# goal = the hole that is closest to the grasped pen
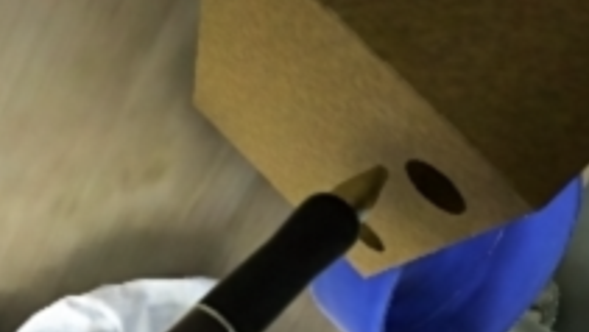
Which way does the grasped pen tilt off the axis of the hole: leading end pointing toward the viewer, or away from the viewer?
Away

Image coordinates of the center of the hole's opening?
[434, 187]

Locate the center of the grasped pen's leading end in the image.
[383, 170]

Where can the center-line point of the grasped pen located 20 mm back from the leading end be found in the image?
[316, 234]

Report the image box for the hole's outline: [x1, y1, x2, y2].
[405, 159, 465, 214]

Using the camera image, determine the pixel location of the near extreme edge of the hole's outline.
[447, 177]

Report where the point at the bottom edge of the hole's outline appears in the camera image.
[462, 213]

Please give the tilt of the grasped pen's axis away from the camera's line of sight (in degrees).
53

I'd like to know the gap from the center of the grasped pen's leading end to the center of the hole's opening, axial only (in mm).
5.3

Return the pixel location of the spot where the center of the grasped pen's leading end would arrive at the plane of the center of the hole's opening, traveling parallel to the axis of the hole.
[403, 152]

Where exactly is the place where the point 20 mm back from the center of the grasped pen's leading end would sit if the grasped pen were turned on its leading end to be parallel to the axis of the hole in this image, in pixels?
[306, 241]

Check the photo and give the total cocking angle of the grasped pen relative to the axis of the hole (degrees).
16

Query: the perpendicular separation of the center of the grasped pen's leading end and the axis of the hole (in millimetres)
9.0
